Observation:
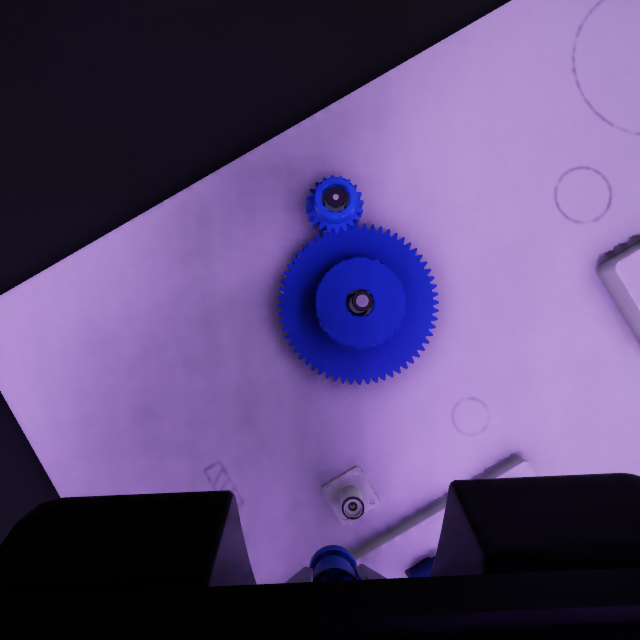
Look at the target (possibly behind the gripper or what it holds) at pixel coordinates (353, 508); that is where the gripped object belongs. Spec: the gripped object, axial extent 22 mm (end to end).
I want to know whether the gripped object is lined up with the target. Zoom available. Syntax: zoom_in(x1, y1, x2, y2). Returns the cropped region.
zoom_in(250, 440, 410, 600)
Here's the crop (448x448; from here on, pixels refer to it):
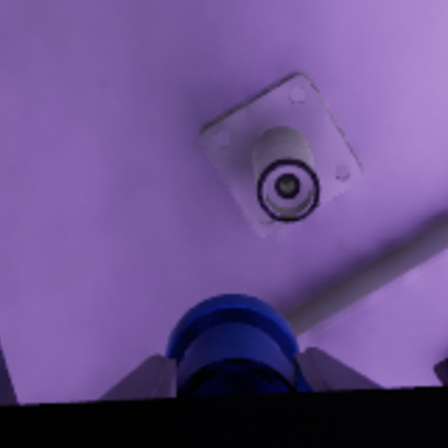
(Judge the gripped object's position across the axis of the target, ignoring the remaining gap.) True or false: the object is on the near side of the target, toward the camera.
False
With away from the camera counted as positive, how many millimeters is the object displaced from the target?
6.1 mm
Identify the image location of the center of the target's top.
x=288, y=191
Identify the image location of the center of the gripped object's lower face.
x=232, y=360
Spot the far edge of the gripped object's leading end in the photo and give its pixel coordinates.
x=240, y=429
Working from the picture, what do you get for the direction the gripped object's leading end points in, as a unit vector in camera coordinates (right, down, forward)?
[0.00, 0.03, 1.00]
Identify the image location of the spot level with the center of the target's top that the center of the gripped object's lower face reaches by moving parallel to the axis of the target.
x=226, y=245
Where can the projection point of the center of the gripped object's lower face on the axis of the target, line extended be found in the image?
x=307, y=294
